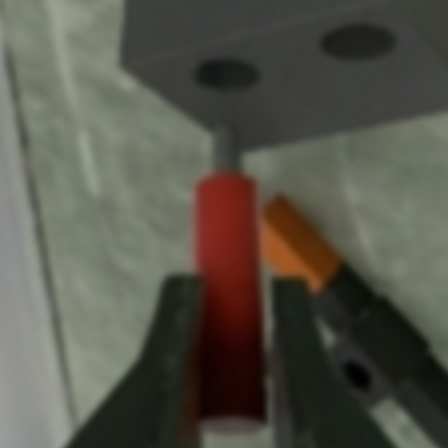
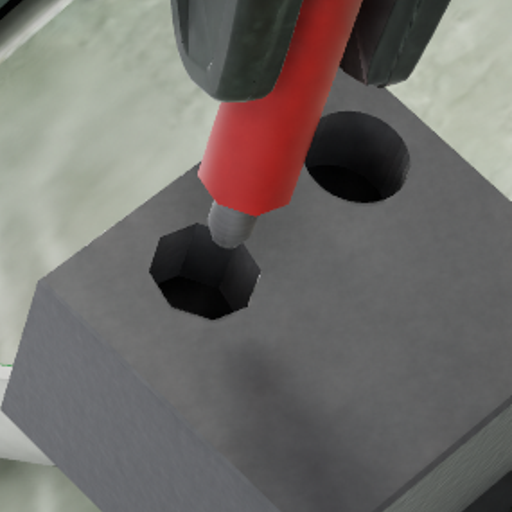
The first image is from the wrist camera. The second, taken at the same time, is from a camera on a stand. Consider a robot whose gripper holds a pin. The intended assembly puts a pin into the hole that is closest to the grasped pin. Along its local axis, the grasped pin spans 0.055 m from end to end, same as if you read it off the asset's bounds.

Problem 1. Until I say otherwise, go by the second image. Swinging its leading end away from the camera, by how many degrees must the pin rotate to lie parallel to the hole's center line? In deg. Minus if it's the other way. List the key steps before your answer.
If it were straight, the pin would be seen about 35° from end-on
It's seen about 39° from end-on
Its rear end leans 39 - 35 = 4° away from the camera, so its leading end points towards the camera
So: 4
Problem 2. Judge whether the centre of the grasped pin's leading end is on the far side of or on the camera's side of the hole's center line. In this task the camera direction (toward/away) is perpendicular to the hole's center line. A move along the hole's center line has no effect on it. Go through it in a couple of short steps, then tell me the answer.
The second image: leading end at (226, 237), hole at (205, 271)
The first image: leading end at (226, 125), hole at (226, 75)
Let g be the gap along the axis, d the offset away from the second image's camera, and s the offset to the right in the second image
s ≈ 1.0 mm
In the second image it looks 4.9 mm out along the axis: 0.56 g + 0.83 d = 4.9
In the first image it looks 10.0 mm out along the axis: 0.9 g - 0.37 d + 0.24 s = 10.0
Solving: g = 10.4 mm, d = -1.1 mm
So: camera's side
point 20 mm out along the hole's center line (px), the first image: (225, 168)
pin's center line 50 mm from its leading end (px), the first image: (229, 394)
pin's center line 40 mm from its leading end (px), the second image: (294, 38)
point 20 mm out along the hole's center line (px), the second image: (236, 187)
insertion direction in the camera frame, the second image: [-0.13, 0.53, 0.84]
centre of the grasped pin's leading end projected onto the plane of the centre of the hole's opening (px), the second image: (210, 280)
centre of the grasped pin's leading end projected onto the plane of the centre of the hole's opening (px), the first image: (227, 78)
